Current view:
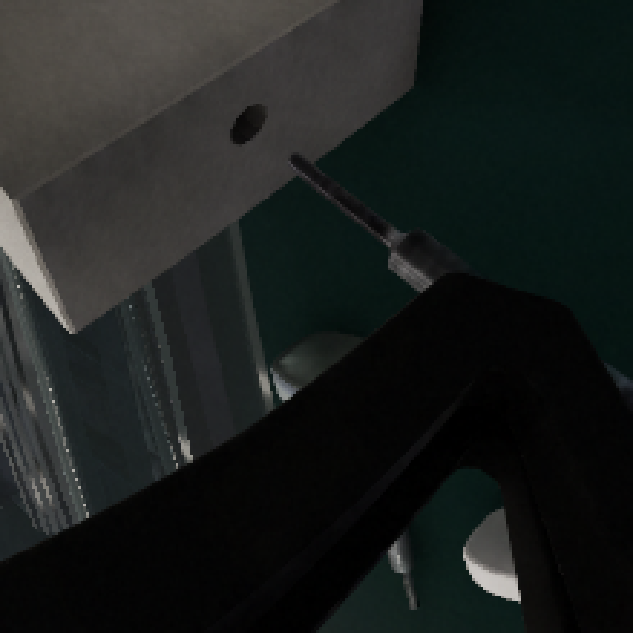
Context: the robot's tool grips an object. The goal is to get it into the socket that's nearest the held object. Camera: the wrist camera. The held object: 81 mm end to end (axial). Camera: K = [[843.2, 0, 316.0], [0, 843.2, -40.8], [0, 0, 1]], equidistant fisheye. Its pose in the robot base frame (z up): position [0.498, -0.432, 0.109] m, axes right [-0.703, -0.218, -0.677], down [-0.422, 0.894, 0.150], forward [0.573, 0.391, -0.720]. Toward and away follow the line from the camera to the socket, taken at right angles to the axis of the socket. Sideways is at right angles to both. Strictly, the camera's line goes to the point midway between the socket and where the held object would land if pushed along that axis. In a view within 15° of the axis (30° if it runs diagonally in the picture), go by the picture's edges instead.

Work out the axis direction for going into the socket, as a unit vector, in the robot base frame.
[1.00, 0.00, 0.00]
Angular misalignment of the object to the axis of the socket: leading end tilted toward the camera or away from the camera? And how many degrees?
0°
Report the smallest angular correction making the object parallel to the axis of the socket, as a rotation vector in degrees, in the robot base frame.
[0, -1, 0]
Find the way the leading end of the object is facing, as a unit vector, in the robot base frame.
[1.00, 0.00, -0.01]
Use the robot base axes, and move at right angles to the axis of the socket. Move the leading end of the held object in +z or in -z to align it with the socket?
-z
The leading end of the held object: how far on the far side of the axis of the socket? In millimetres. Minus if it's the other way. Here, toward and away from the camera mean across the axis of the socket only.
-2
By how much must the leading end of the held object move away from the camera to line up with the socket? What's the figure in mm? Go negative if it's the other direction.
2
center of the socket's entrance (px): (248, 124)
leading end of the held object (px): (291, 158)
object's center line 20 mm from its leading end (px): (412, 253)
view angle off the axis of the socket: 58°
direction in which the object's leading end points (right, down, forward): [-0.69, -0.43, 0.58]
